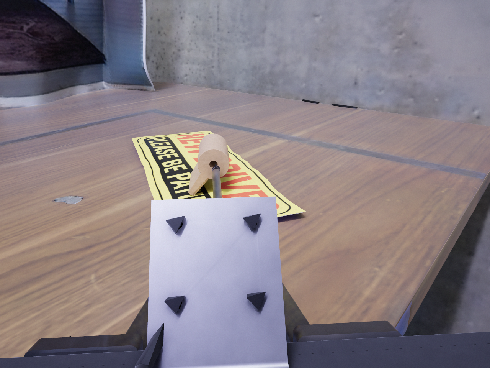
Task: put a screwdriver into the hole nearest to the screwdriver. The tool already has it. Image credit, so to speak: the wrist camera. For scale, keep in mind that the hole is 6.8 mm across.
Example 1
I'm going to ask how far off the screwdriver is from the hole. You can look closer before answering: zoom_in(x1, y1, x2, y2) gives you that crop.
zoom_in(170, 100, 270, 200)
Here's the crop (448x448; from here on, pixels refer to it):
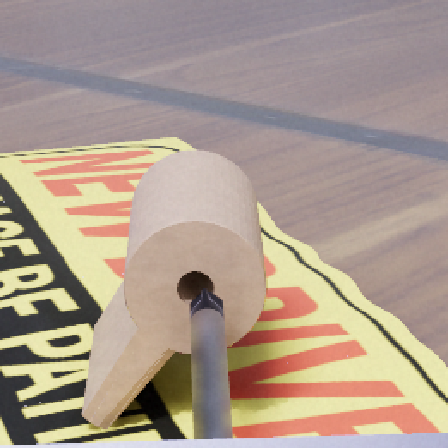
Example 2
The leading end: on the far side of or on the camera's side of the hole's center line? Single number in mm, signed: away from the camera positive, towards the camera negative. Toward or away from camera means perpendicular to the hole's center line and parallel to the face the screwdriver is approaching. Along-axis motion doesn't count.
-0.1
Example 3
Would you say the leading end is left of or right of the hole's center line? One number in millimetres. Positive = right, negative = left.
1.8
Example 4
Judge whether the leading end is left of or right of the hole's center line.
right
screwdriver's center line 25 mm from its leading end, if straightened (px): [206, 344]
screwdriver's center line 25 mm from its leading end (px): [208, 350]
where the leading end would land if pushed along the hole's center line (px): [205, 287]
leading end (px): [205, 292]
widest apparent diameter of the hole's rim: 37 px
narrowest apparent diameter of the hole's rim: 34 px
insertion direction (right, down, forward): [-0.08, -0.39, 0.92]
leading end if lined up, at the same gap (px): [195, 293]
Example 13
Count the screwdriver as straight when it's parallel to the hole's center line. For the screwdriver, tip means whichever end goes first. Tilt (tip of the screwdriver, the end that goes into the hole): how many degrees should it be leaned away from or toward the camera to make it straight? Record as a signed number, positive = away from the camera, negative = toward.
2.8°
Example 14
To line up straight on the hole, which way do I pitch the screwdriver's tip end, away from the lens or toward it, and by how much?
Away from the lens, 2.8°
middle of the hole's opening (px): [195, 288]
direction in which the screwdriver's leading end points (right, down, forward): [-0.08, -0.43, 0.90]
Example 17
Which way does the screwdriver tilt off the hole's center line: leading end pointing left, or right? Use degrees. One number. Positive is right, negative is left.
-0.5
